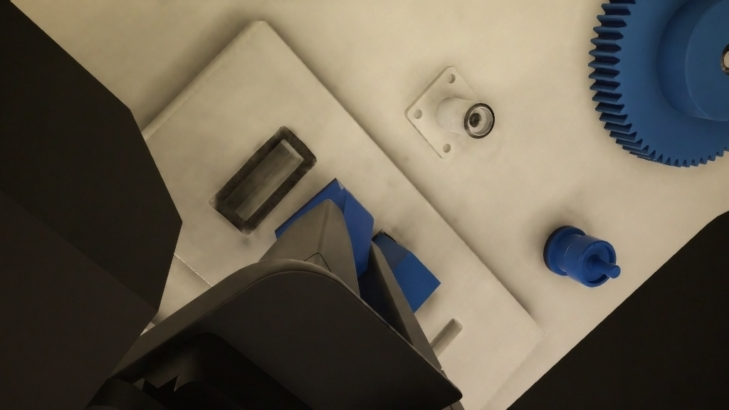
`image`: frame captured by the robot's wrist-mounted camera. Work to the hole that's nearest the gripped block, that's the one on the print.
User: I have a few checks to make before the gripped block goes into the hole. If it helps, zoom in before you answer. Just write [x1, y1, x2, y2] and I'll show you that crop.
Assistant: [160, 60, 460, 360]
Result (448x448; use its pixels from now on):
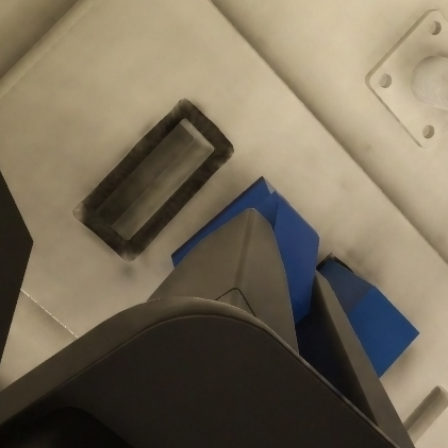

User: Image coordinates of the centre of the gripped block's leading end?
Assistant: x=230, y=229

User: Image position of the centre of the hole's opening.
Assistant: x=156, y=180

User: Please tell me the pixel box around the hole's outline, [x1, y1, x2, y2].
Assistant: [93, 116, 217, 243]

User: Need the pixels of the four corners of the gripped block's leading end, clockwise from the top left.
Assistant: x=170, y=255, x=262, y=175, x=289, y=203, x=199, y=281

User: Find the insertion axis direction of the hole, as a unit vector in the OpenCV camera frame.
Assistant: [-0.40, -0.22, 0.89]

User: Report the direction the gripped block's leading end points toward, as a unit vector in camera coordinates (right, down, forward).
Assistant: [-0.21, -0.43, 0.88]

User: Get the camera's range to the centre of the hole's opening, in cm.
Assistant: 17.8 cm

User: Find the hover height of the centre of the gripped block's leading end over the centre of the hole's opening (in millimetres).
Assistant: 4.1

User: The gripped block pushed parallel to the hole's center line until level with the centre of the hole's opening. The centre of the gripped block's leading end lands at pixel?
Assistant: x=220, y=222

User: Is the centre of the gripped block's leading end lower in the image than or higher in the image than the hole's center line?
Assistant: Lower

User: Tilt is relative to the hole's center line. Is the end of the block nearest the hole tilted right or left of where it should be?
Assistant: right

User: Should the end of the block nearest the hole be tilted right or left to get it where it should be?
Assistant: left

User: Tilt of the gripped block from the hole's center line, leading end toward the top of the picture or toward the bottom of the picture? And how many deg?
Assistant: 11.5 deg up

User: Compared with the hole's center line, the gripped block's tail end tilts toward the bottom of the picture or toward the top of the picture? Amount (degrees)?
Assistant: 11.5 deg down
